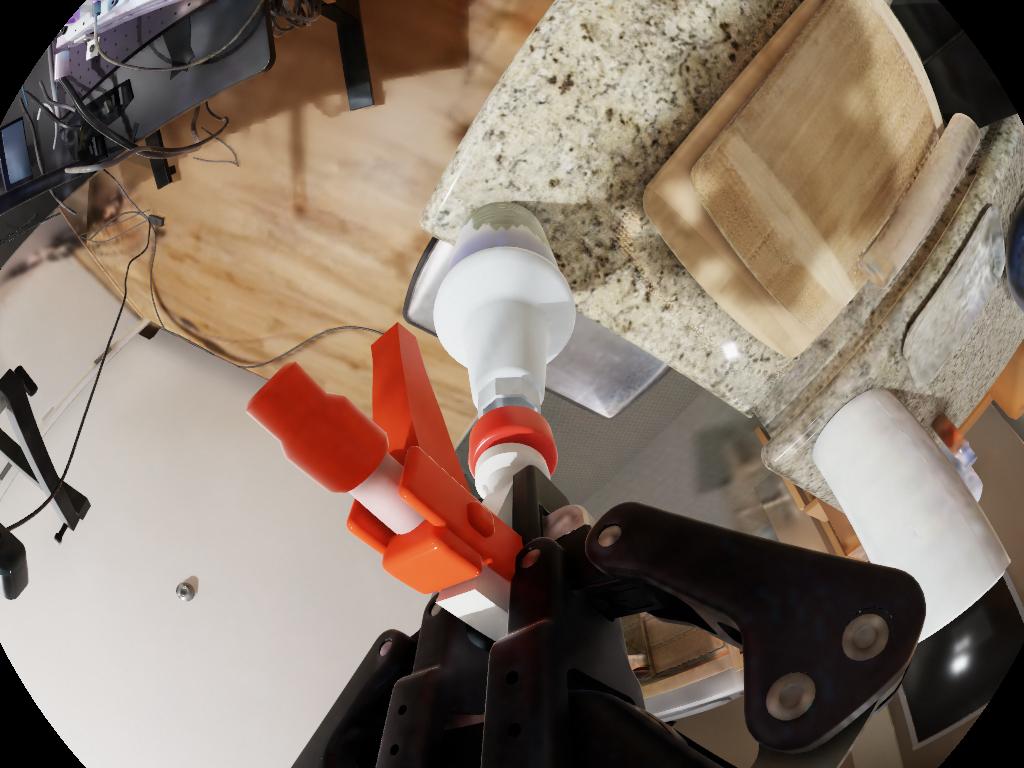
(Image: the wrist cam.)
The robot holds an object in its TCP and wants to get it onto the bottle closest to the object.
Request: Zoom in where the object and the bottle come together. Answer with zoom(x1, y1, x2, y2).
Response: zoom(440, 360, 600, 520)
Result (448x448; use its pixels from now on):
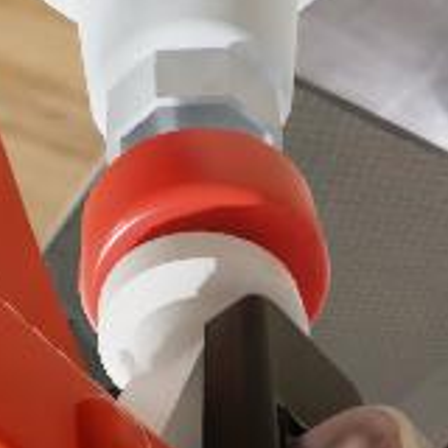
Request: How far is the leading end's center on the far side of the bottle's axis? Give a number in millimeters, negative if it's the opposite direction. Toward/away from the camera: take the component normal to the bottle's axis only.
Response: 1.9
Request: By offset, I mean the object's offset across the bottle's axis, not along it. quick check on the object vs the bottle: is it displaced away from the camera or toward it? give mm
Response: away from the camera, 1.9 mm
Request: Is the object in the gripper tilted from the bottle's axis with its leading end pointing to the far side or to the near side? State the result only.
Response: far side
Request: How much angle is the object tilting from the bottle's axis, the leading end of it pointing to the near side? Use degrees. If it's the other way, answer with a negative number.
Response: -11
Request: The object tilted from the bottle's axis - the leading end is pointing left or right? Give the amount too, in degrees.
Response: left, 2°
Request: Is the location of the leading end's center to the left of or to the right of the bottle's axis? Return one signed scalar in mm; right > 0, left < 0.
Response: 0.2
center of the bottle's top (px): (194, 163)
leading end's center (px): (199, 229)
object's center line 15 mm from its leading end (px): (207, 294)
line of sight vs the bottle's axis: 43°
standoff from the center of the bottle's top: 11.7 mm
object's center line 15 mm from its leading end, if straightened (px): (203, 310)
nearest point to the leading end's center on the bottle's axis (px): (197, 220)
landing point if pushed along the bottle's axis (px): (196, 173)
